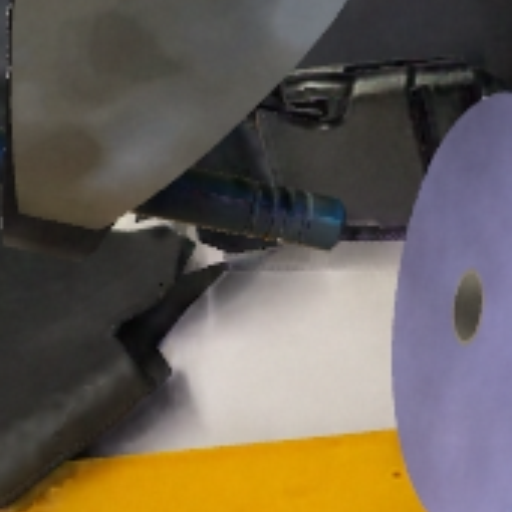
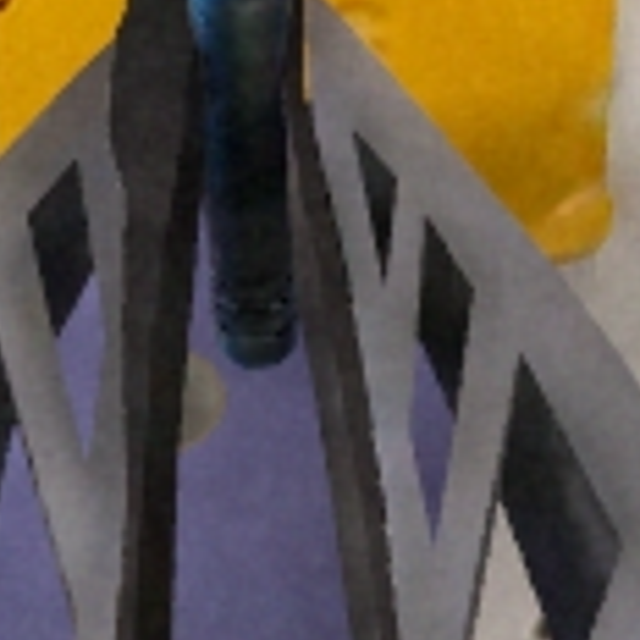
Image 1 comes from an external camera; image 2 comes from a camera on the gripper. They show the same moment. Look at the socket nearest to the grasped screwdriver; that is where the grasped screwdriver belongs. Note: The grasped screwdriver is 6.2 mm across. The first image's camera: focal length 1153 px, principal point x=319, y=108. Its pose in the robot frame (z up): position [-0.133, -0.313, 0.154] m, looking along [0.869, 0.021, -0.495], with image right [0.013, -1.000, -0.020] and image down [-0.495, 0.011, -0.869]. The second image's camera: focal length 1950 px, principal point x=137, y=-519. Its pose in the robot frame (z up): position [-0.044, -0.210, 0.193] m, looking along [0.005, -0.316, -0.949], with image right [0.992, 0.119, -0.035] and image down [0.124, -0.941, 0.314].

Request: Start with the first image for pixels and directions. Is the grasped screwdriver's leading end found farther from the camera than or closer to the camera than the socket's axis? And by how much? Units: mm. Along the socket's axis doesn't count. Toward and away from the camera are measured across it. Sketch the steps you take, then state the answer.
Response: The first image: leading end at x=336, y=225, socket at x=467, y=306
The second image: leading end at x=257, y=330, socket at x=170, y=398
Let g be the gap along the axis, d the offset away from the first image's camera, and s the offset downward in the first image
s ≈ -7.0 mm
In the first image it looks 15.4 mm out along the axis: 0.92 g + 0.4 d + 0.01 s = 15.4
In the second image it looks 6.6 mm across the axis (right is positive): 0.87 d - 0.5 s = 6.6
Solving: g = 15.3 mm, d = 3.6 mm
=> farther, 3.6 mm
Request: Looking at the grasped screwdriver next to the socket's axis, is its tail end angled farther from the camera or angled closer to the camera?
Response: closer
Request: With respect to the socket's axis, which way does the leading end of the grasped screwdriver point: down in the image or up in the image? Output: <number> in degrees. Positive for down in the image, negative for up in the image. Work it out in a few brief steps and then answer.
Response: Leading end at x=336, y=225
30 mm back along its center line: x=72, y=171
If it were straight, that would be at x=68, y=186
The difference has a component of 14.9 px up in the image
At about 9.52 px/mm, that's 14.9 / 9.52 = 1.6 mm
Its tail end leans asin(1.6 / 30) = 3° that way, so its leading end points down in the image
=> 3
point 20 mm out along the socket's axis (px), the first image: x=297, y=284
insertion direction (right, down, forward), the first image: [0.95, 0.16, 0.26]
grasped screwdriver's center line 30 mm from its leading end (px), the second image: x=243, y=91
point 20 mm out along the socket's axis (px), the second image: x=159, y=247
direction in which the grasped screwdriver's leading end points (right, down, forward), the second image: [0.07, 0.77, 0.63]
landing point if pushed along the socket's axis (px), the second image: x=260, y=445
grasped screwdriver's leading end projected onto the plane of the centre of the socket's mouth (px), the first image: x=462, y=243
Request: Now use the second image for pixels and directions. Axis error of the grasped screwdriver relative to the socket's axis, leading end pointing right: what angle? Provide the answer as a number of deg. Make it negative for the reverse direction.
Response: 1
